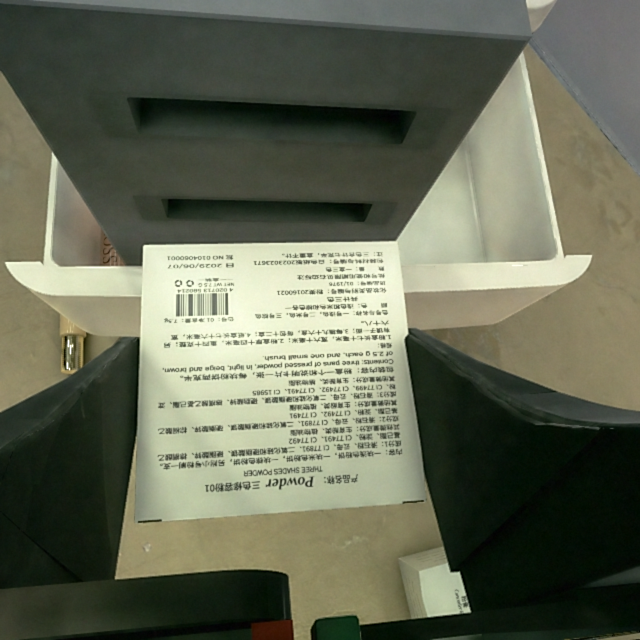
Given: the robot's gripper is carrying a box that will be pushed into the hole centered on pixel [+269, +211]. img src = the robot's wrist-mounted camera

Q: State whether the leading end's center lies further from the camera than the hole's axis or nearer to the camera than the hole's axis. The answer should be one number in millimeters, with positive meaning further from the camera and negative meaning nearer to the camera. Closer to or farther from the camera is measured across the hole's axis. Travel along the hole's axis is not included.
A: -28.8

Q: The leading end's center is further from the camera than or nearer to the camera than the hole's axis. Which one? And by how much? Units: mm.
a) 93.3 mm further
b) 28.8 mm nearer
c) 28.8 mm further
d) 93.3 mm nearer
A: b

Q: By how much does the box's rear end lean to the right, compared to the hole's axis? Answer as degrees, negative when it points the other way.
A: 1

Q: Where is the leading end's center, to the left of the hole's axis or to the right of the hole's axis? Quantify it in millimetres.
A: 1.4 mm right

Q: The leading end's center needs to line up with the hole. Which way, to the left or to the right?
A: Left

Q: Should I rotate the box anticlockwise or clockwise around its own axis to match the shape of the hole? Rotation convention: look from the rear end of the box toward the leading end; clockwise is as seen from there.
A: Clockwise

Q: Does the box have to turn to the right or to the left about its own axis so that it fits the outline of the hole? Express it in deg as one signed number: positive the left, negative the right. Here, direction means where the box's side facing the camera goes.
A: -2

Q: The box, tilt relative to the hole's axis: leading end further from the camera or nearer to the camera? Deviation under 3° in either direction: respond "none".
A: none

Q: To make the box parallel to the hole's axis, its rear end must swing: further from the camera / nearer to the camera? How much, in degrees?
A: 1° further
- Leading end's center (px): (273, 251)
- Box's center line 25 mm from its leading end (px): (277, 328)
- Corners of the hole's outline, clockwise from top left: (160, 198), (373, 203), (364, 222), (167, 218)
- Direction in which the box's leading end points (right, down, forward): [-0.06, -0.96, 0.27]
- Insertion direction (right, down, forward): [-0.04, -0.97, 0.26]
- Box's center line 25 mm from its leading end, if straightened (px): (275, 328)
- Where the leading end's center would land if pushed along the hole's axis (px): (272, 170)
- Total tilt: 1°
